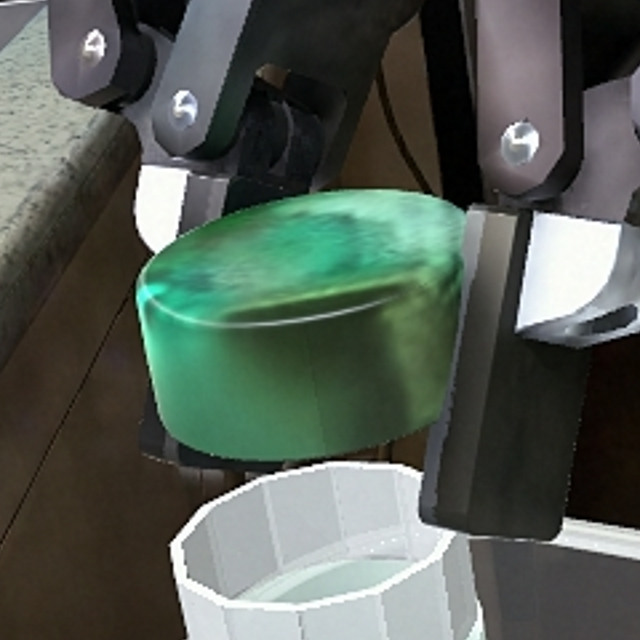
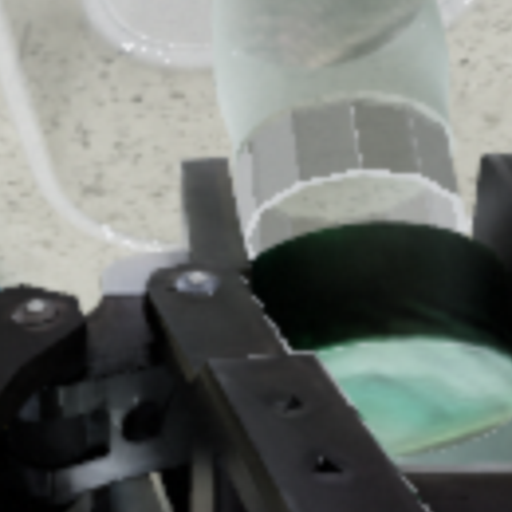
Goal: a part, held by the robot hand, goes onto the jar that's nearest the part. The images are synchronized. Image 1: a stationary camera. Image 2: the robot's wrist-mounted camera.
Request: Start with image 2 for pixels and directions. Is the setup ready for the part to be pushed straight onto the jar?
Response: Not yet. Move the part 8.5 mm farther from the camera. Then guide it straight on.
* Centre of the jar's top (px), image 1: (316, 531)
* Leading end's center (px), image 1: (328, 381)
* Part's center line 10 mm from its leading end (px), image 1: (315, 306)
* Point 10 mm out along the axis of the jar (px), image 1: (303, 458)
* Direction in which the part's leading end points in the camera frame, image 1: [0.13, 0.90, 0.42]
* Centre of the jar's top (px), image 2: (353, 235)
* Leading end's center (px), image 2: (363, 297)
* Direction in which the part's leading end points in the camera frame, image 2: [0.01, -0.80, 0.60]
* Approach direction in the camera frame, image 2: [0.00, -0.80, 0.60]
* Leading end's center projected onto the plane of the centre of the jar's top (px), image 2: (349, 206)
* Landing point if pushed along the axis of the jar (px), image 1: (348, 497)
